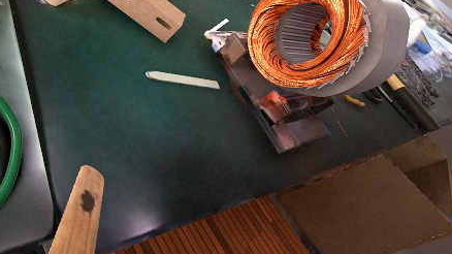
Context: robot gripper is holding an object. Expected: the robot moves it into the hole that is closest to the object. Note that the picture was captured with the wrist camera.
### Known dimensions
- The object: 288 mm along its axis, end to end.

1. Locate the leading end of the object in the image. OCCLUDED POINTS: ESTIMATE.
x=93, y=169

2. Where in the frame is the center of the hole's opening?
x=163, y=23

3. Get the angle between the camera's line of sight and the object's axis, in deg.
35.0°

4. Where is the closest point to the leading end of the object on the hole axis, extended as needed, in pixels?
x=95, y=171

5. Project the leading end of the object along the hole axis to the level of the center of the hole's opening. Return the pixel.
x=162, y=22

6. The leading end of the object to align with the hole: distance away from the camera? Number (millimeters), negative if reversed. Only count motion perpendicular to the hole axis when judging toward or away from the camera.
1.3

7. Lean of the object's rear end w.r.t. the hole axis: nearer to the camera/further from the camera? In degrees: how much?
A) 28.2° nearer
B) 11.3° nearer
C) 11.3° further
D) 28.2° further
A

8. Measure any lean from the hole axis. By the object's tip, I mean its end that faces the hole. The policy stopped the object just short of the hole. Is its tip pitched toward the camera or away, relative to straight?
Its tip is pitched away from the camera.

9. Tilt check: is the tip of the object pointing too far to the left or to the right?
left
